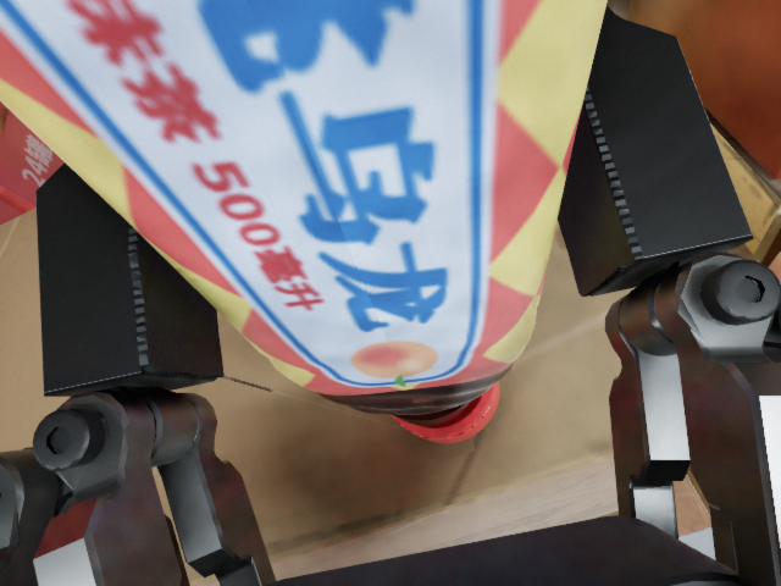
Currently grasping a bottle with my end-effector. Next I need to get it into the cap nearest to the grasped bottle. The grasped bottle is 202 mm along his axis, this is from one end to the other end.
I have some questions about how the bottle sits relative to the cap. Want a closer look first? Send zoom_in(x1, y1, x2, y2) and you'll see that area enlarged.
zoom_in(70, 70, 510, 510)
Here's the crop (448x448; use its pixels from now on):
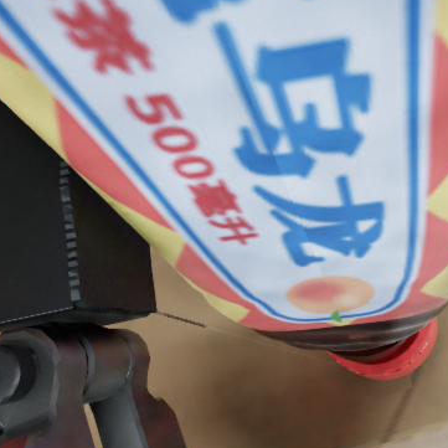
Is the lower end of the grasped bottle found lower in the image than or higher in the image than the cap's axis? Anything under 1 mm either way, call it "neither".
neither
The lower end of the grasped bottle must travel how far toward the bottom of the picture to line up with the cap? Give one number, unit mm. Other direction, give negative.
-0.5
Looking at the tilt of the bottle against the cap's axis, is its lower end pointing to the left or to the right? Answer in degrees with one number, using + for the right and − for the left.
-10
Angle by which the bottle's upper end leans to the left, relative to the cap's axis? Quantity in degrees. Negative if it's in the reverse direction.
-10
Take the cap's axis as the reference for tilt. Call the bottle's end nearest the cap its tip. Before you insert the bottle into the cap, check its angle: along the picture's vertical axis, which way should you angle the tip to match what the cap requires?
Up
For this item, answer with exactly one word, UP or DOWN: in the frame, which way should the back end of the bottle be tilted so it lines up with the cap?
DOWN
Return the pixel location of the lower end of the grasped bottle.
(362, 310)
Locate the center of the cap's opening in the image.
(372, 312)
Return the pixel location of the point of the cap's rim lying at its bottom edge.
(374, 365)
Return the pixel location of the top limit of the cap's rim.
(370, 265)
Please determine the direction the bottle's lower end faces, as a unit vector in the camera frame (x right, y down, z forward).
[0.16, 0.50, 0.85]
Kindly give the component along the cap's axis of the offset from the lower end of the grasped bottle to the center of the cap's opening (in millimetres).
4.8
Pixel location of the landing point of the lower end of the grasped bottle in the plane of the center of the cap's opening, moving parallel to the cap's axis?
(366, 314)
